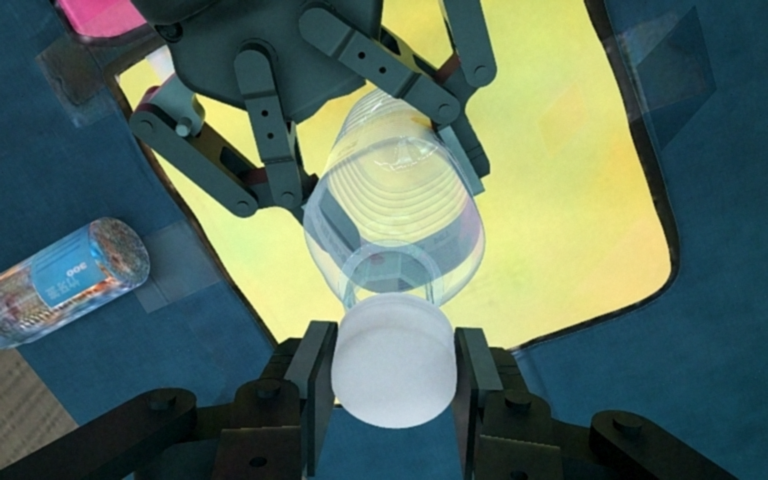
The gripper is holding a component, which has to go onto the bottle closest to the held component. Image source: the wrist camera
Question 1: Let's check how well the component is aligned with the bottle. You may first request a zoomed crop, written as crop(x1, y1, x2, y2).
crop(290, 250, 490, 450)
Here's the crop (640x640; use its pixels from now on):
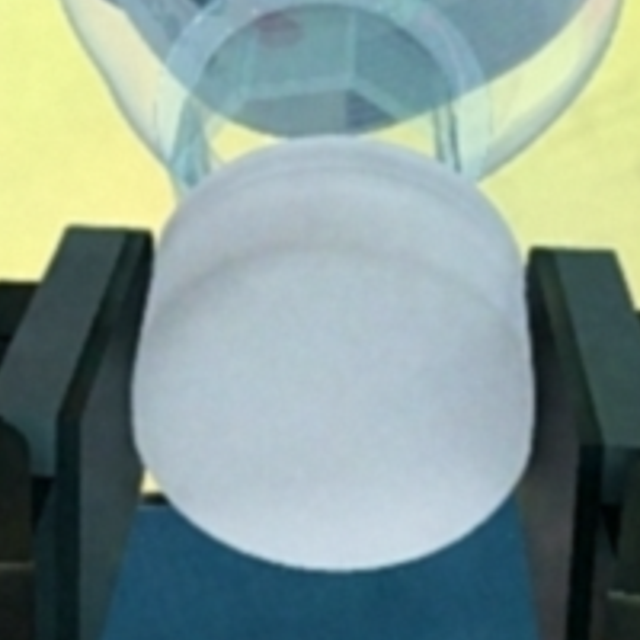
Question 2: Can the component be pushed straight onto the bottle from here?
No. Tilt the component's rear end 5 deg nearer to the camera, pivoting on its leading end. Move the component 2.2 mm to the left and 4.3 mm nearer to the camera. Then guide it straight on.
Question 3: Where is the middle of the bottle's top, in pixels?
(317, 205)
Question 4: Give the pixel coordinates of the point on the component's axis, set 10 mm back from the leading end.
(334, 369)
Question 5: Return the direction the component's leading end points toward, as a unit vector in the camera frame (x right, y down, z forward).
[0.05, -0.47, 0.88]
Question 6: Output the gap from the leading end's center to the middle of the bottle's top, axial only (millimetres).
6.9
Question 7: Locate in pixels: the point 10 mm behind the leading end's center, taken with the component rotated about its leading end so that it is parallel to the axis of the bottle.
(334, 360)
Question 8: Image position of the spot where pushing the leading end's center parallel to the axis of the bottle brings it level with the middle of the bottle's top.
(340, 248)
